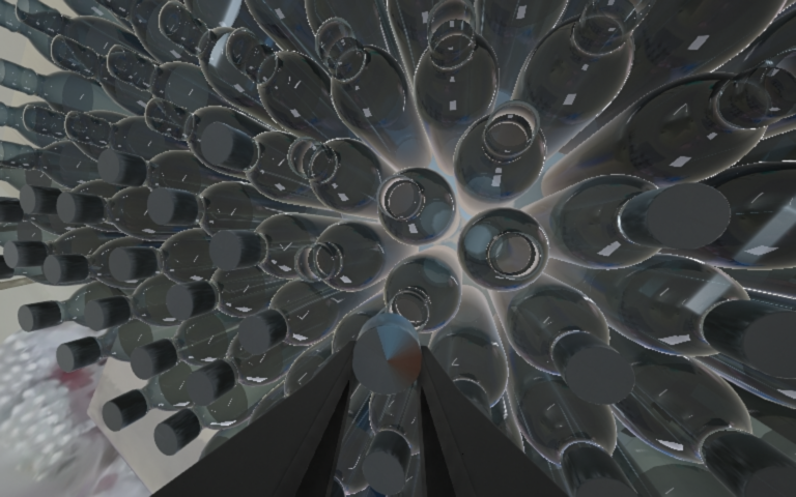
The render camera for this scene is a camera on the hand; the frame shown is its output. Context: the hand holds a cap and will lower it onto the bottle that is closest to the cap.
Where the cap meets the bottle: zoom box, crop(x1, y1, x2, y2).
crop(330, 260, 460, 390)
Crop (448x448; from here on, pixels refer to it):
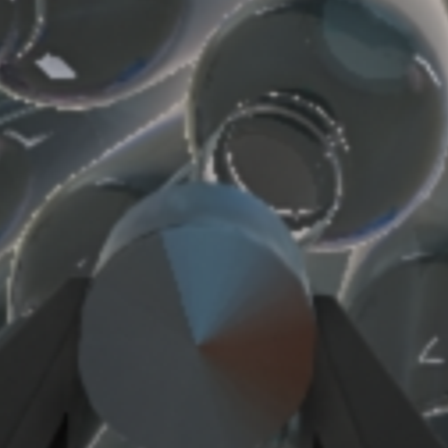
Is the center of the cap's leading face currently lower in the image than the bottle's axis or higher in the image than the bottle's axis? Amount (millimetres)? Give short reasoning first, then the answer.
Leading end at (201,284), bottle at (257,194)
Gap along the axis ≈ 29.9 mm
Pushed straight on, it lands at (254,207)
Its miss has a component of 13.9 px toward the bottom of the picture
Scale that way ≈ 5.83 px/mm
Offset = 13.9 / 5.83 = 2.4 mm
Final answer: 2.4 mm lower
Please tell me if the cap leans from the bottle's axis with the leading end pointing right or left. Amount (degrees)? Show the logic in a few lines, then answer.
Leading end at (201,284)
10 mm back along its center line: (198,318)
If it were straight, that would be at (176,320)
The difference has a component of 21.1 px right
At about 7.86 px/mm, that's 21.1 / 7.86 = 2.7 mm
Its tail end leans asin(2.7 / 10) = 16° that way, so its leading end points left
Final answer: 16° left
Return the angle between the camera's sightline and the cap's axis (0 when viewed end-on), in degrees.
23
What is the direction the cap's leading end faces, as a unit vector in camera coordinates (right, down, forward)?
[-0.01, -0.02, 1.00]
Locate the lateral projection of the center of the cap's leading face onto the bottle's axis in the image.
(205,268)
